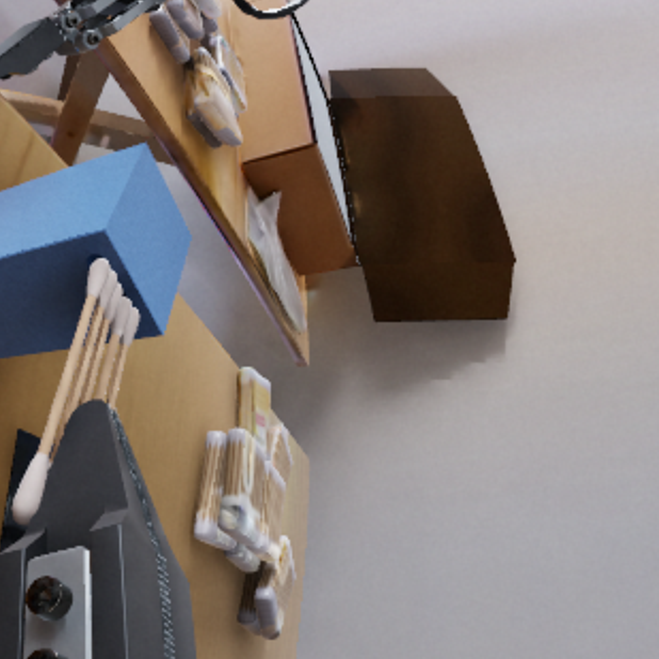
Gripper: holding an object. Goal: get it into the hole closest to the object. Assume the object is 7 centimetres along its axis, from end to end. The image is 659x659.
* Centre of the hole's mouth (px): (109, 287)
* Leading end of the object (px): (117, 285)
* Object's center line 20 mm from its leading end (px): (102, 342)
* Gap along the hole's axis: 2.1 mm
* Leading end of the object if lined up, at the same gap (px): (107, 293)
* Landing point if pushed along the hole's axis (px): (119, 280)
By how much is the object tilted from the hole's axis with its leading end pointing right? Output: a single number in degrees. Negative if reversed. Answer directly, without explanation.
-5
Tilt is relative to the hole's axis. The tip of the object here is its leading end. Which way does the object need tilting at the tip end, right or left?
Right
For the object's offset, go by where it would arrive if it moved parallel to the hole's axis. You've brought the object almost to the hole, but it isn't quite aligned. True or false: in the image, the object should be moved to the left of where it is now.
True
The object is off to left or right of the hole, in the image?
Right
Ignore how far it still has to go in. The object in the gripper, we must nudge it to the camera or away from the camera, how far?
Away from the camera, 3.6 mm.
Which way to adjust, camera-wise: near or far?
Far.
